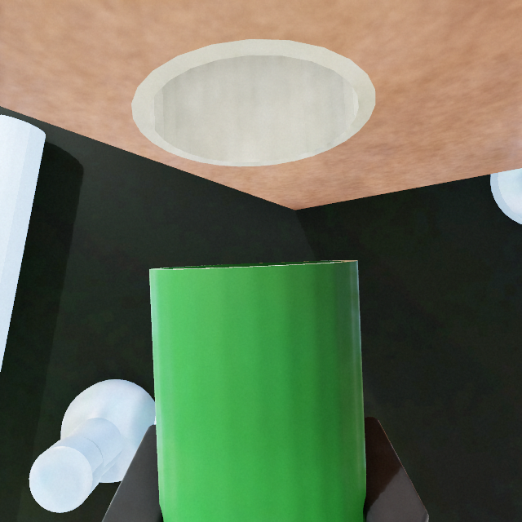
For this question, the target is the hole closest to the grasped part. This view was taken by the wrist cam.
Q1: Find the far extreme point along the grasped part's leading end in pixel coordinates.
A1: (255,263)
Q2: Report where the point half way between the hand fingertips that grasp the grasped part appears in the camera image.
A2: (263,466)
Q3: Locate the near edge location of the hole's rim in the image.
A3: (252,54)
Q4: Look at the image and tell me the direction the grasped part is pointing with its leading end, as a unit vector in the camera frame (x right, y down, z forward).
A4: [-0.04, -1.00, -0.01]
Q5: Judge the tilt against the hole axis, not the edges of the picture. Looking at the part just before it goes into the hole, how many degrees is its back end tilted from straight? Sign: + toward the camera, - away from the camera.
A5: -4.1°
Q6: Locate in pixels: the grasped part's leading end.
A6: (254,264)
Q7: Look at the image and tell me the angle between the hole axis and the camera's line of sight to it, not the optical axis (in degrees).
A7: 63.4 degrees
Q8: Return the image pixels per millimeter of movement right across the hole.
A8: 5.8
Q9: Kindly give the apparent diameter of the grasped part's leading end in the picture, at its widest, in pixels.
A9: 208 px
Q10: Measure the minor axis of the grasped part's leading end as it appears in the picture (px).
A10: 4 px
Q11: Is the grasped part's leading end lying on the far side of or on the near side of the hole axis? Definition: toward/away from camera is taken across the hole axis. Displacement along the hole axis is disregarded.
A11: near side
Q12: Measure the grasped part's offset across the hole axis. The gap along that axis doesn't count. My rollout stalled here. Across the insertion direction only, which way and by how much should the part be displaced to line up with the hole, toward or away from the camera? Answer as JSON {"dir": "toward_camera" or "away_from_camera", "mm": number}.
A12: {"dir": "away_from_camera", "mm": 5}
